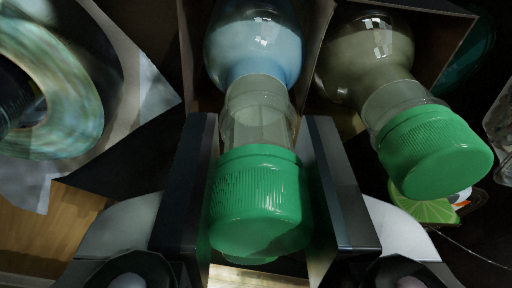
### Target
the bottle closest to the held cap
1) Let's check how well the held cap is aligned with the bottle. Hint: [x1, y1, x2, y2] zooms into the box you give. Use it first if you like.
[180, 90, 350, 260]
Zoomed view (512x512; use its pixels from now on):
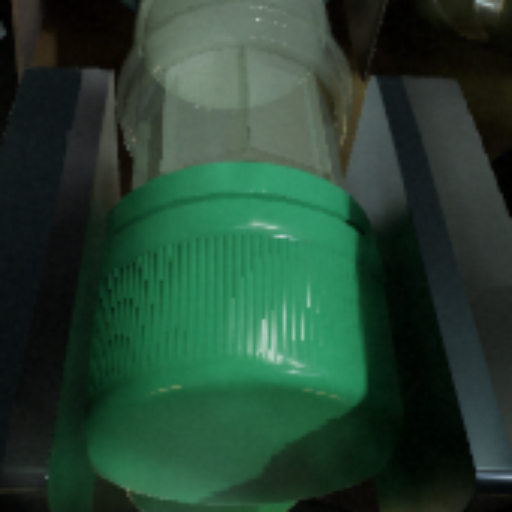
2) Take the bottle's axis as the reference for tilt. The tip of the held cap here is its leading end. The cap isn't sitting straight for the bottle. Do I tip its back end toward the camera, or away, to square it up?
Toward
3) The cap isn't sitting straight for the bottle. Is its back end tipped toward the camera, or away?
Away
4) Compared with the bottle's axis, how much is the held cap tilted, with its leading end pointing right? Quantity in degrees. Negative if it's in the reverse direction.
1
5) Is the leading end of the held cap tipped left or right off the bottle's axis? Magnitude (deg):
1 deg right
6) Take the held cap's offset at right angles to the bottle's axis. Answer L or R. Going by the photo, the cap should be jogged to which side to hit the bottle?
R
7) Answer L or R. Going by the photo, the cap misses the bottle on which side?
L
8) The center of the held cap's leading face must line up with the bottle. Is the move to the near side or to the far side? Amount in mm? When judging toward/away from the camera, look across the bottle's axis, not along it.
0 mm
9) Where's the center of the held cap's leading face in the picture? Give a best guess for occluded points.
(235, 252)
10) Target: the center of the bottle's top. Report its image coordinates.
(241, 228)
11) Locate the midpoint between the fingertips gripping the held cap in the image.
(235, 151)
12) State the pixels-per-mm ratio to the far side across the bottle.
7.0
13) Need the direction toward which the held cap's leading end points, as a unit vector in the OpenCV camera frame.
[-0.01, -0.74, 0.67]
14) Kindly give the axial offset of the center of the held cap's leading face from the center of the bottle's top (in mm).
3
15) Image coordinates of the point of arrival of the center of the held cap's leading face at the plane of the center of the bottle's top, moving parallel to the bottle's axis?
(234, 230)
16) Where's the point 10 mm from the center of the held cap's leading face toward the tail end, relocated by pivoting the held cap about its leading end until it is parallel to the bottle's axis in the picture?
(240, 348)
